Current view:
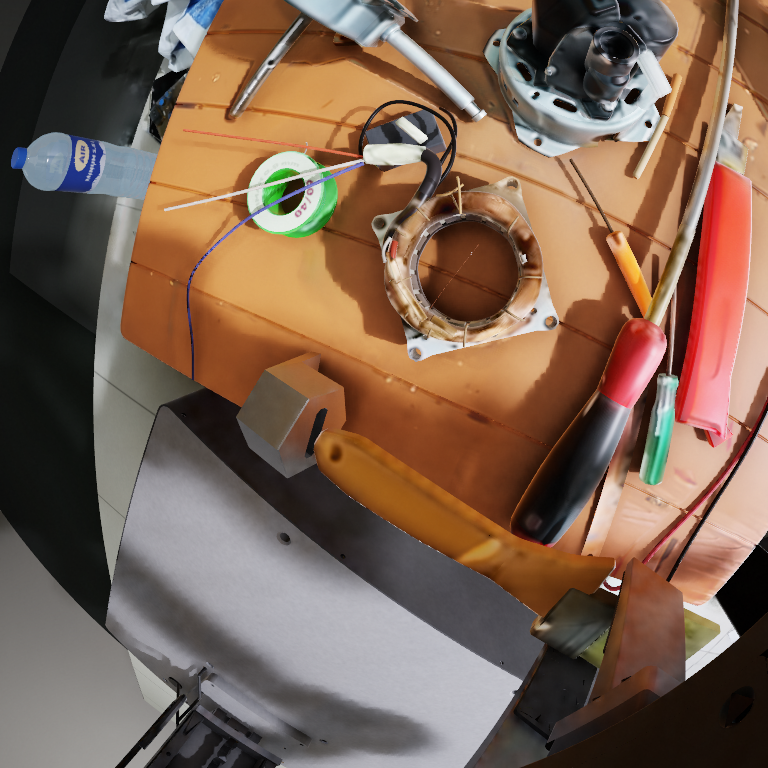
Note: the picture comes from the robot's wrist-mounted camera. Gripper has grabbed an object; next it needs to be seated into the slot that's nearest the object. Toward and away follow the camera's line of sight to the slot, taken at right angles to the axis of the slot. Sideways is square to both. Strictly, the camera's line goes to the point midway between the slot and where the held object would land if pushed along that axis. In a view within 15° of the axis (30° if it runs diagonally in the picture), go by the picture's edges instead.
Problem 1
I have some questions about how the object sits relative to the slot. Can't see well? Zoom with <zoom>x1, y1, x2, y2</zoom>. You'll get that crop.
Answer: <zoom>250, 330, 540, 620</zoom>
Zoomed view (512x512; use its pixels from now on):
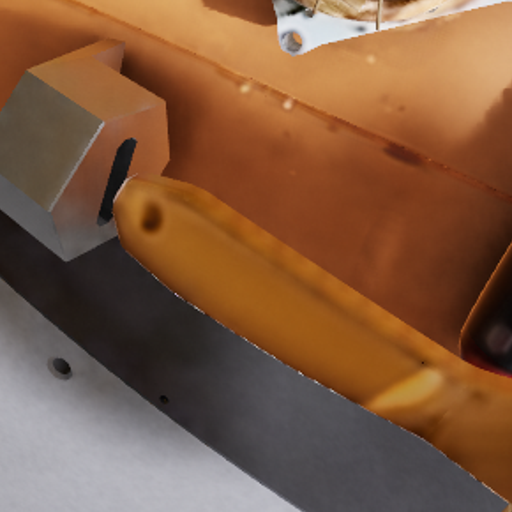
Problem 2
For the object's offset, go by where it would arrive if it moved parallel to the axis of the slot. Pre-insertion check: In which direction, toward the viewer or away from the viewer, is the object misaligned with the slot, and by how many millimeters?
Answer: Toward the viewer, 13.1 mm
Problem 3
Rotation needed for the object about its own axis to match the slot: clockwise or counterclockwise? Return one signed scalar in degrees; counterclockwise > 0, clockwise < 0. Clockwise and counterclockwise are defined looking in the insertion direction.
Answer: -1
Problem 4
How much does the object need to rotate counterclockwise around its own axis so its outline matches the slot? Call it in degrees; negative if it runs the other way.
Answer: -1
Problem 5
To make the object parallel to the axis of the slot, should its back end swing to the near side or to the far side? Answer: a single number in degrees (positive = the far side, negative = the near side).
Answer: 0
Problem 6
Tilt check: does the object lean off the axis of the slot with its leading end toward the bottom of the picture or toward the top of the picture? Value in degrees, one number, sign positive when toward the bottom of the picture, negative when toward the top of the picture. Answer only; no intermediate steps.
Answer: -1
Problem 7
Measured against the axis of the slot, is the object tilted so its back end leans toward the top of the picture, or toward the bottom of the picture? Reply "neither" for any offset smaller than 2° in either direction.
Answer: neither
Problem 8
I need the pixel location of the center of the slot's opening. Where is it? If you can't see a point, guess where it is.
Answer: (116, 183)
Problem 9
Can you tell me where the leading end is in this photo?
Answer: (118, 193)
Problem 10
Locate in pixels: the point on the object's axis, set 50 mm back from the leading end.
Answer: (297, 315)
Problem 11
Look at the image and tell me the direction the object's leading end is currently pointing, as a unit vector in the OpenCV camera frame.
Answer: [-0.80, -0.47, 0.37]
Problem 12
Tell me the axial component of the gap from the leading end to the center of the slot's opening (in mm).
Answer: 8.7 mm
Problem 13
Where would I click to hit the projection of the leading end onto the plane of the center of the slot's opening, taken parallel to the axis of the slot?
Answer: (91, 175)
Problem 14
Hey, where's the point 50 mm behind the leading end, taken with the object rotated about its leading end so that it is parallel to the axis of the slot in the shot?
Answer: (298, 313)
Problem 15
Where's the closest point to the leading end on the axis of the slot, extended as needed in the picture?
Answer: (141, 200)
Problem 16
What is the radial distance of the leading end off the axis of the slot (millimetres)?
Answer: 13.2 mm
